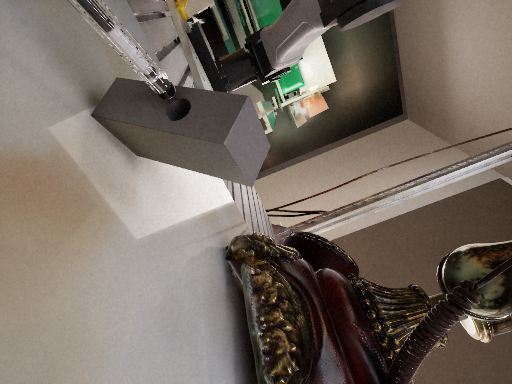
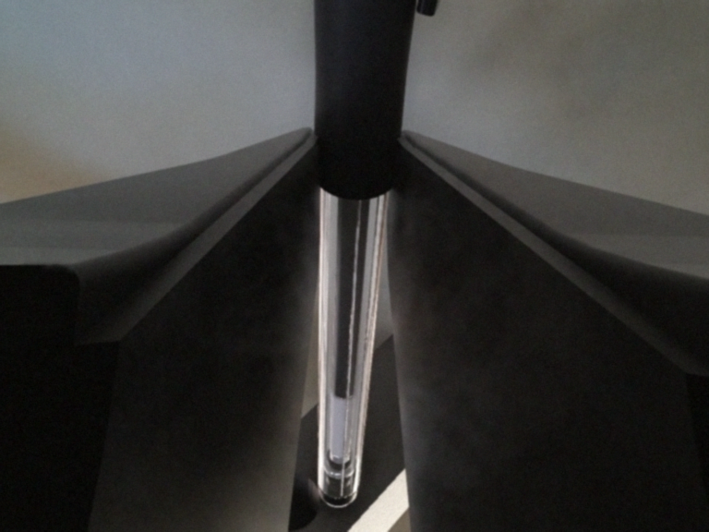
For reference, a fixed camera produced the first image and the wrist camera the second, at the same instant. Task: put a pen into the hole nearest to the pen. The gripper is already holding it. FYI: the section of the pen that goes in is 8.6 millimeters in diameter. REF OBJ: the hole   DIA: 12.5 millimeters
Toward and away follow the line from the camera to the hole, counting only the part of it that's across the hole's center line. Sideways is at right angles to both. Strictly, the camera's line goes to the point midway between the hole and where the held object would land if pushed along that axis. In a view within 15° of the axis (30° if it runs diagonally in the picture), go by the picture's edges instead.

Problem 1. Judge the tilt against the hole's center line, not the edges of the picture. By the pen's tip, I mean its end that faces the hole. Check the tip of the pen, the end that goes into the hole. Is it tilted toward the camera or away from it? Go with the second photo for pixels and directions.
Toward the camera
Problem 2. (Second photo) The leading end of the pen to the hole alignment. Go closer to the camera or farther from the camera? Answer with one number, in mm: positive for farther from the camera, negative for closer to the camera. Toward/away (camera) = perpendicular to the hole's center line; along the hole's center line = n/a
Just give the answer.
-1.5
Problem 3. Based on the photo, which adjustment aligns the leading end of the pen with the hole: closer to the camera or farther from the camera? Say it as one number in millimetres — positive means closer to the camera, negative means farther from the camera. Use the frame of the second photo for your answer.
1.5
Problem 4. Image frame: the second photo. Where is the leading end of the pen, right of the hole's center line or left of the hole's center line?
Right
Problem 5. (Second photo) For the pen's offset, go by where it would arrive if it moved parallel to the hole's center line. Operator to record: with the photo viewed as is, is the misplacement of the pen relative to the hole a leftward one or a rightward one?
Rightward
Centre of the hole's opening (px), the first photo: (178, 109)
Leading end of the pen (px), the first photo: (169, 93)
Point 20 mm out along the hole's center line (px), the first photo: (153, 75)
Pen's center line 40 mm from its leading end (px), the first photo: (101, 18)
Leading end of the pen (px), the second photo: (338, 491)
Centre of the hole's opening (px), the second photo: (290, 500)
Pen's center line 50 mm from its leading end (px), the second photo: (346, 337)
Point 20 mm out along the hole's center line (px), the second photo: (288, 459)
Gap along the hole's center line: 1.8 mm
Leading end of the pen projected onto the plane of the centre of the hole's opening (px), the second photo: (337, 494)
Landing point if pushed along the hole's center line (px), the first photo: (171, 96)
